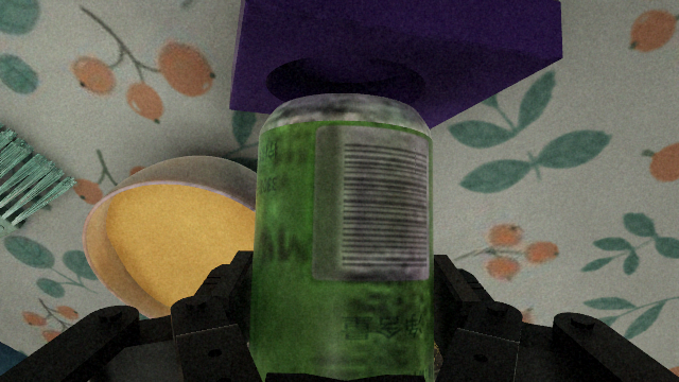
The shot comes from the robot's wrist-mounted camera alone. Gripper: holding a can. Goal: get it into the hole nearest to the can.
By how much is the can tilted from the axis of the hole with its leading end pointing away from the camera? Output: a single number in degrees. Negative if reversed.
0
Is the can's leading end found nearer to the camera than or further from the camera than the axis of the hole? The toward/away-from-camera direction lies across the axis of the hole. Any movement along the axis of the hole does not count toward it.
nearer
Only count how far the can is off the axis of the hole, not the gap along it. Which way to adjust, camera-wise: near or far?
Far.
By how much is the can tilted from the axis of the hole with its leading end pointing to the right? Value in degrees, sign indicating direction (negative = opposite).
0
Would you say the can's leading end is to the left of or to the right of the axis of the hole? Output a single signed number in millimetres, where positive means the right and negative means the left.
0.5
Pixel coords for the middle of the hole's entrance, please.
(345, 89)
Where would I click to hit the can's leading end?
(346, 117)
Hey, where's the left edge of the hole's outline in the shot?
(266, 87)
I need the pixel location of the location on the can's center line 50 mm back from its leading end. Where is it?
(342, 268)
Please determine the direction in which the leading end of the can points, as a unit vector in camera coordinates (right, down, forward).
[0.02, -0.99, 0.13]
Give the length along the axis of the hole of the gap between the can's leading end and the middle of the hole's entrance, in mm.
15.6 mm
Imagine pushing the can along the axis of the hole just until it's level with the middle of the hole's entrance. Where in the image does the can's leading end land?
(347, 73)
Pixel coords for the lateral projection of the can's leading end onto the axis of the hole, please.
(344, 129)
